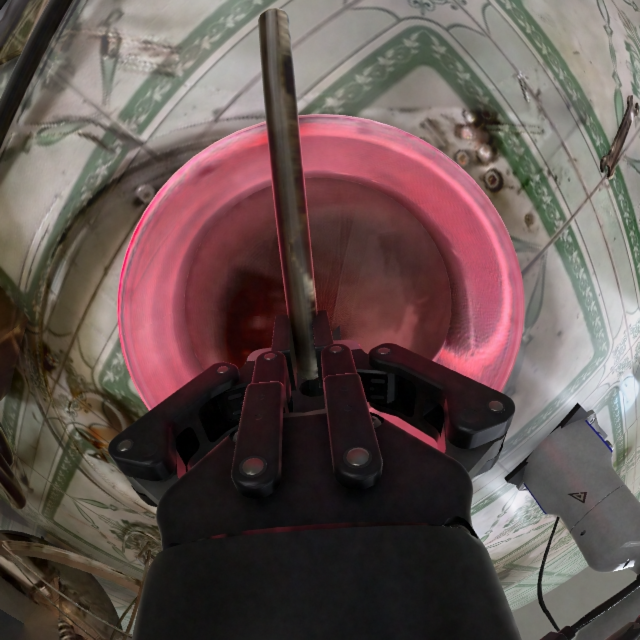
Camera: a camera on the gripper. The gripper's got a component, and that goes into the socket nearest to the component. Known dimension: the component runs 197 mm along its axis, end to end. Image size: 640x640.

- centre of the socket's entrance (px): (314, 387)
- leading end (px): (310, 377)
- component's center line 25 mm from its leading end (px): (305, 336)
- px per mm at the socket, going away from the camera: 1.1
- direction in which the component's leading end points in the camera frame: [0.09, 0.93, 0.37]
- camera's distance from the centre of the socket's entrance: 17.8 cm
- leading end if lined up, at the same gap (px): (313, 378)
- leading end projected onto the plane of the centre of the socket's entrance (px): (311, 386)
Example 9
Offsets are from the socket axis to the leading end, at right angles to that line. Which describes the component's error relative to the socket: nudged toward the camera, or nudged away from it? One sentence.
It's nudged away from the camera.
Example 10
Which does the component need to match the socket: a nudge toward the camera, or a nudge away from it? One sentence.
It needs a nudge toward the camera.
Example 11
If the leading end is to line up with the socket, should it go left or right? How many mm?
2 mm right
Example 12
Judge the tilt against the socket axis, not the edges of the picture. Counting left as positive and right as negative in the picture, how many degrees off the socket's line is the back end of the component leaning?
2°
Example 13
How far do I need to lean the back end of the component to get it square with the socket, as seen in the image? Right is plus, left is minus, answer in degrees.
2°
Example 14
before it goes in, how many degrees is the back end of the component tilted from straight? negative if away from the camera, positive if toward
-3°
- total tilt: 3 deg
